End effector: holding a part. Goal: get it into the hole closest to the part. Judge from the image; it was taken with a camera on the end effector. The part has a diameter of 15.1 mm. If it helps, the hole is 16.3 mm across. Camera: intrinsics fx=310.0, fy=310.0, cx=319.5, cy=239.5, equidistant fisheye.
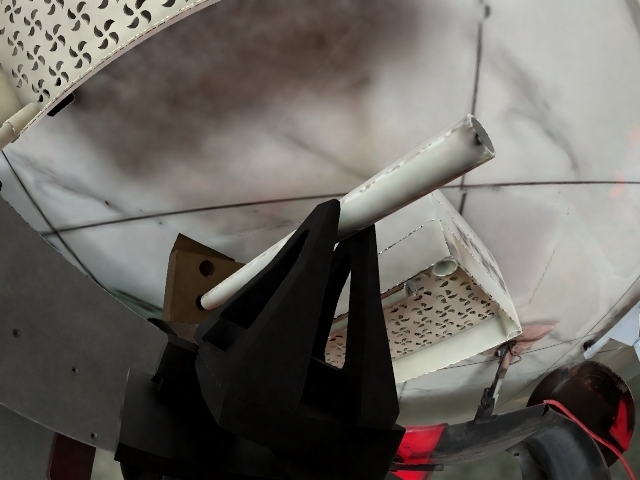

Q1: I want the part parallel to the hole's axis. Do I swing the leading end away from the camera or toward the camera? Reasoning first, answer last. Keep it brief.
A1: Leading end at [208, 301]
50 mm back along its center line: [226, 290]
If it were straight, that would be at [230, 299]
The difference has a component of 2.6 px toward the camera
At about 1.16 px/mm, that's 2.6 / 1.16 = 2.2 mm
Its rear end leans asin(2.2 / 50) = 3° that way, so its leading end points away from the camera
Answer: Toward
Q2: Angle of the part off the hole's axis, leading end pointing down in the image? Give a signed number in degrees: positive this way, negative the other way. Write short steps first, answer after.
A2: Leading end at [208, 301]
50 mm back along its center line: [226, 290]
If it were straight, that would be at [230, 299]
The difference has a component of 9.0 px up in the image
At about 1.28 px/mm, that's 9.0 / 1.28 = 7.0 mm
Its rear end leans asin(7.0 / 50) = 8° that way, so its leading end points down in the image
Answer: 8
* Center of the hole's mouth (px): [203, 302]
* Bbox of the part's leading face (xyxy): [200, 293, 216, 309]
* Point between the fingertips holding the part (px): [346, 213]
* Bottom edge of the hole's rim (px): [204, 311]
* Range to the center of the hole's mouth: 30.7 cm
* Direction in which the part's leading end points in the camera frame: [-0.59, 0.34, 0.73]
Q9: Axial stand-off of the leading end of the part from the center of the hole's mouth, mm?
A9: Unclear from this far: roughly 0 to 29 mm. A closer look would settle it.
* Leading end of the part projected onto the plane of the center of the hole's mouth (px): [203, 302]
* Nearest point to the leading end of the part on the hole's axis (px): [208, 302]
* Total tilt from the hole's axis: 9°
